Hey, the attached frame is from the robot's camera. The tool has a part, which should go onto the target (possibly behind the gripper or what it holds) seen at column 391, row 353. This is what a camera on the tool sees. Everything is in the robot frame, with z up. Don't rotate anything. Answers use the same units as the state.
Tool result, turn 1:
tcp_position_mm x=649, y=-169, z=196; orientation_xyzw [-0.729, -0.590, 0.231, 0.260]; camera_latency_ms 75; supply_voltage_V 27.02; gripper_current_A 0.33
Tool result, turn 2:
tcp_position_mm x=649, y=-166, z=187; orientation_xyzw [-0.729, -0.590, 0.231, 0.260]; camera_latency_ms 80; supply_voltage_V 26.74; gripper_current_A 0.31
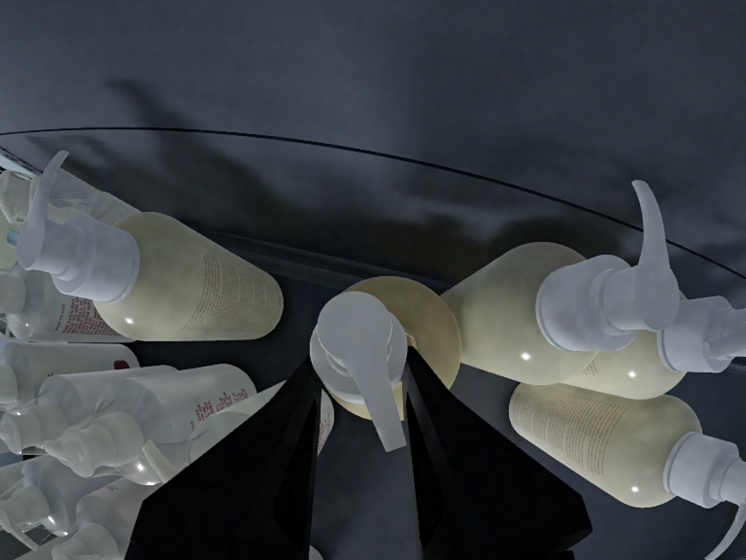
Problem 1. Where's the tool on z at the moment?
187 mm
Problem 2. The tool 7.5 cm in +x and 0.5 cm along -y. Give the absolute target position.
x=724, y=-171, z=187
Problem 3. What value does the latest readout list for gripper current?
0.31 A
